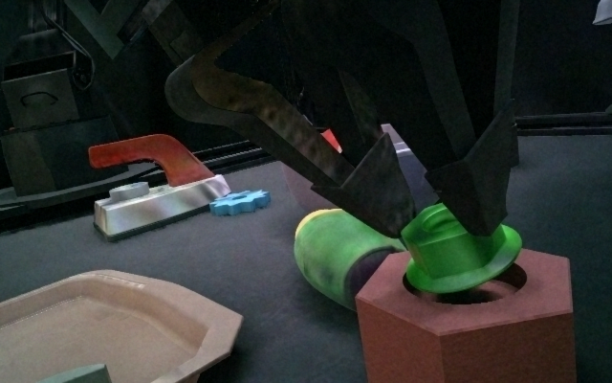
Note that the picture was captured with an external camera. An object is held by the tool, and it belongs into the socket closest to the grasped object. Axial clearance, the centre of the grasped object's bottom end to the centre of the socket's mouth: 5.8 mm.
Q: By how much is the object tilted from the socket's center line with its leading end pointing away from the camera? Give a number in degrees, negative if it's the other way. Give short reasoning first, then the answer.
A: Leading end at [461, 257]
10 mm back along its center line: [448, 228]
If it were straight, that would be at [458, 224]
The difference has a component of 1.6 px closer to the camera
At about 1.14 px/mm, that's 1.6 / 1.14 = 1.4 mm
Its upper end leans asin(1.4 / 10) = 8° that way, so its leading end points farther from the camera
Final answer: +8
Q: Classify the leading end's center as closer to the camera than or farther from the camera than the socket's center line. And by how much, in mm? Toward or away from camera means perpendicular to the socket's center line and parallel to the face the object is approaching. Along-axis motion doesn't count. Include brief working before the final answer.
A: Leading end at [461, 257], socket at [462, 276]
Gap along the axis ≈ 5.8 mm
Pushed straight in, it lands at [463, 276]
Its miss has a component of 0.3 px closer to the camera
Scale that way ≈ 1.46 px/mm
Offset = 0.3 / 1.46 = 0.2 mm
Final answer: Closer, 0.2 mm
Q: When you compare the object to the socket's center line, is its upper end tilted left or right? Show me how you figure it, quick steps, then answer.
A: Leading end at [461, 257]
10 mm back along its center line: [448, 228]
If it were straight, that would be at [458, 224]
The difference has a component of 10.0 px left
At about 3.71 px/mm, that's 10.0 / 3.71 = 2.7 mm
Its upper end leans asin(2.7 / 10) = 16° that way, so its leading end points right
Final answer: Left
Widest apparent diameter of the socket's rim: 125 px
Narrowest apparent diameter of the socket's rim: 50 px
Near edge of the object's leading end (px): [467, 290]
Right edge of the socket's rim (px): [526, 273]
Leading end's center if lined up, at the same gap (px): [460, 257]
